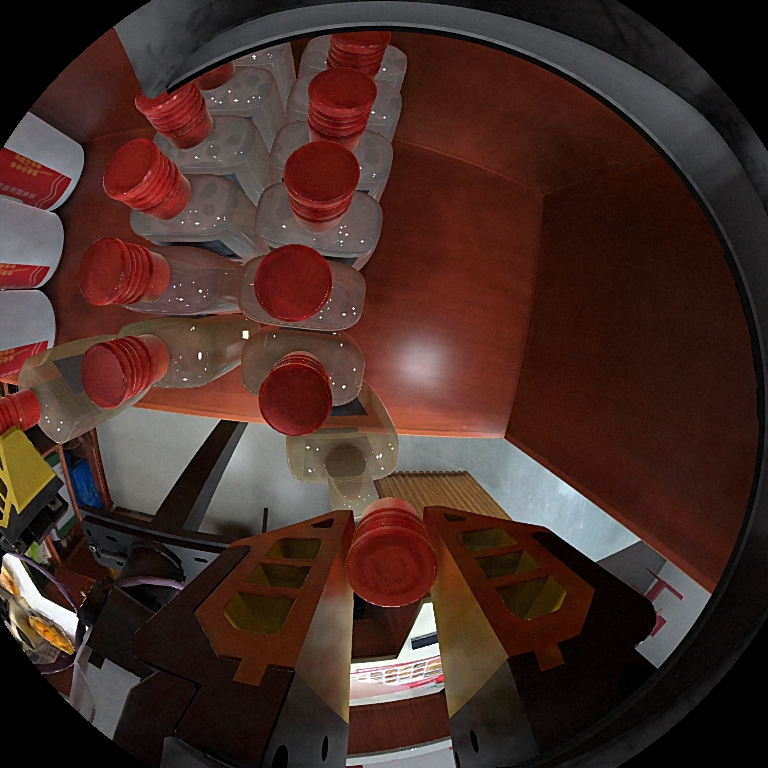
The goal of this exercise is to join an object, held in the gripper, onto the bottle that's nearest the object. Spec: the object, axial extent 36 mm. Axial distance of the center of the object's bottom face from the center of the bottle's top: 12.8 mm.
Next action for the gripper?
Tilt the object's back end 7° right and 24° away from the camera, pivoting on its leading end. Move the object 9.7 mm left and 4.3 mm toward the camera. Then guide it straight on.
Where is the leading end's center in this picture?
(390, 524)
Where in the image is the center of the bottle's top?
(355, 502)
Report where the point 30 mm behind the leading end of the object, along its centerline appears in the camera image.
(391, 561)
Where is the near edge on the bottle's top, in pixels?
(348, 483)
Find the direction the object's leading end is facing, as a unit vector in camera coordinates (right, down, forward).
[0.01, 0.12, 0.99]
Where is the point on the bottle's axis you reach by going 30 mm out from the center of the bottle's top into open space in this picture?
(369, 559)
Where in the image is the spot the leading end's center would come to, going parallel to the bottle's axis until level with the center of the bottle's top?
(382, 504)
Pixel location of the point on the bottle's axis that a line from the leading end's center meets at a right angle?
(360, 524)
